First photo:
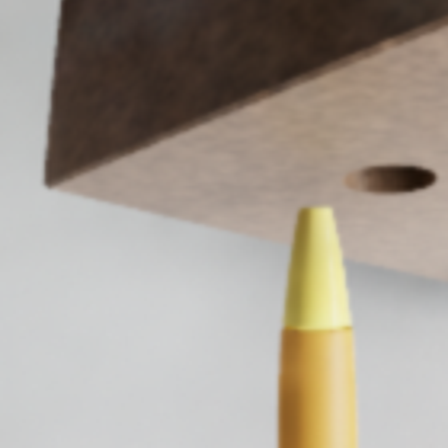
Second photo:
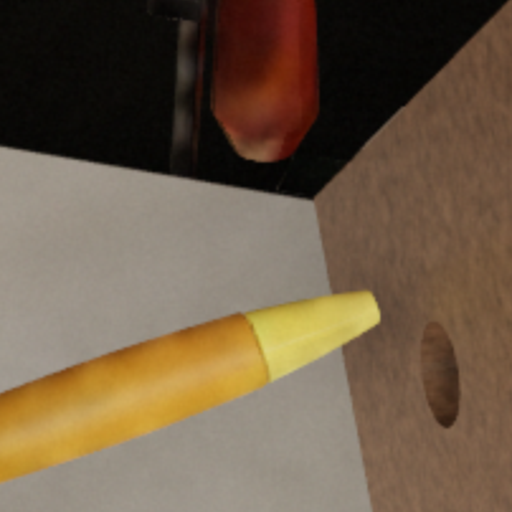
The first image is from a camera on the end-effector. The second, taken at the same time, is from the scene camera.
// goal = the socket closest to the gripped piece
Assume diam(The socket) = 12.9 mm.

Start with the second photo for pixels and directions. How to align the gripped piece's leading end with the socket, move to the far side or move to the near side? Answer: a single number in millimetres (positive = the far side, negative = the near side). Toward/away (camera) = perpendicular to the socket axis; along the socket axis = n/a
-6

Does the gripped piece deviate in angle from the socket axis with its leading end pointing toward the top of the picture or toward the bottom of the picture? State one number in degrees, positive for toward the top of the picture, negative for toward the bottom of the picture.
12

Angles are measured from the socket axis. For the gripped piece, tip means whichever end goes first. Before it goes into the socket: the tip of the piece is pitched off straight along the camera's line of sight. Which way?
Toward the lens

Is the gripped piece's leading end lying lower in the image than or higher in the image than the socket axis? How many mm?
9 mm higher
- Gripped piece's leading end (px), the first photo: (315, 207)
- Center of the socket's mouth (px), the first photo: (389, 180)
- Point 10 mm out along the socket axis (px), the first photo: (391, 251)
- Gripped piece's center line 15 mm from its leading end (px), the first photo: (316, 322)
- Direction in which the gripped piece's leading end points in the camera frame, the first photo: [-0.01, -1.00, 0.05]
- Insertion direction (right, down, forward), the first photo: [0.00, -0.96, 0.29]
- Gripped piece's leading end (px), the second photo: (374, 305)
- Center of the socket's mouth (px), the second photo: (439, 374)
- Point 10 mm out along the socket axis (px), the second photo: (361, 385)
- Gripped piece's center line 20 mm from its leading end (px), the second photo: (220, 360)
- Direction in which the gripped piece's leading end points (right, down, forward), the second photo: [0.93, -0.34, 0.16]
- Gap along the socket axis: 5 mm
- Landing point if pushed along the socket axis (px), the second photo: (413, 300)
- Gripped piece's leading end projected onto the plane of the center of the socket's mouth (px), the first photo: (314, 171)

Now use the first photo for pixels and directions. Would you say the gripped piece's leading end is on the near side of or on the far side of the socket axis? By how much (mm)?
5 mm to the near side

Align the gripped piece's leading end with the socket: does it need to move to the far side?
Yes
